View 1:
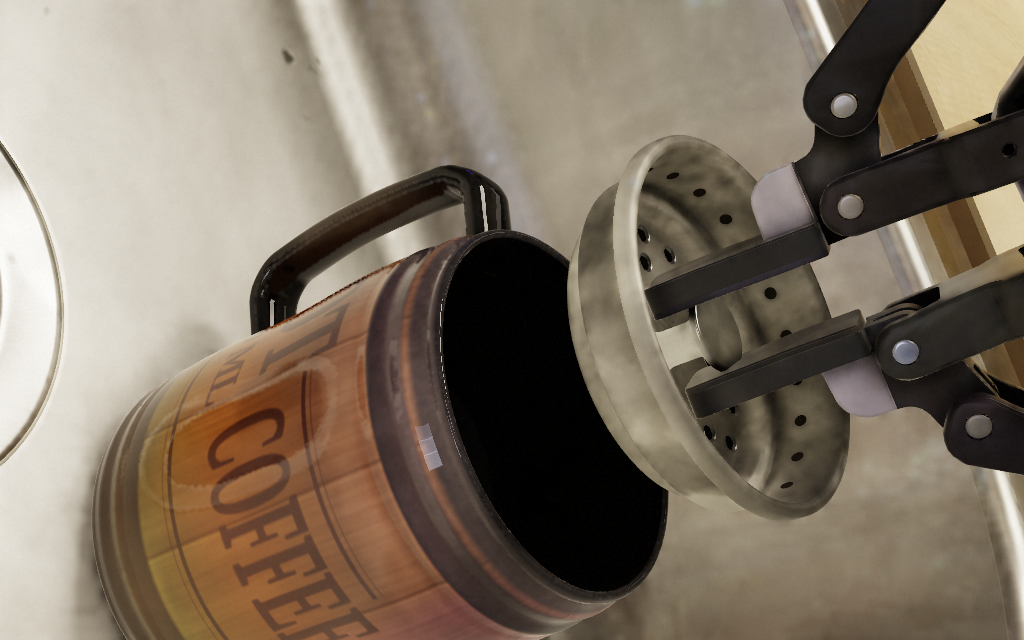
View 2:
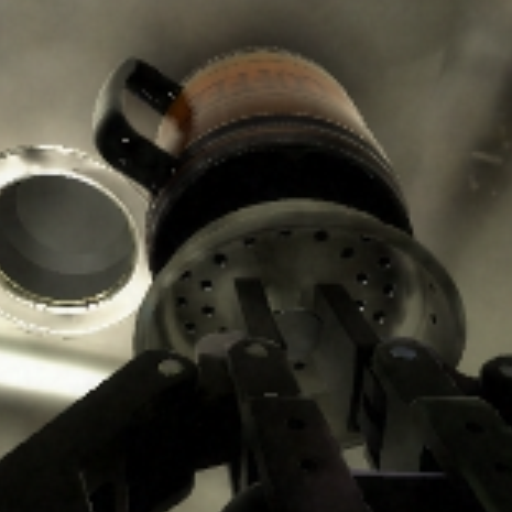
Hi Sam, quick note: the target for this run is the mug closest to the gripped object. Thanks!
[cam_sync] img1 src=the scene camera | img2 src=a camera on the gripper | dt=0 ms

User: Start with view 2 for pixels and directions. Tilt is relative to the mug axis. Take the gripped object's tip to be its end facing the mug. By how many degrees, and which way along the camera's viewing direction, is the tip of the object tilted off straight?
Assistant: 4° toward the camera
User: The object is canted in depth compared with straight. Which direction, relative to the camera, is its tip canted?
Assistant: Toward the camera
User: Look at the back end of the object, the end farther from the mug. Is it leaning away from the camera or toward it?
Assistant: Away
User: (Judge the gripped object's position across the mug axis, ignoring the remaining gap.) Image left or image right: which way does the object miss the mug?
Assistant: Image left
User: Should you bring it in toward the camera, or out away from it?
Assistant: Out away from it
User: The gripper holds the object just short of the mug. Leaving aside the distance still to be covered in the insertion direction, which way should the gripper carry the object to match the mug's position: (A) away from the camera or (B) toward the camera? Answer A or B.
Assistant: A
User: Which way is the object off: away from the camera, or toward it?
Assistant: toward
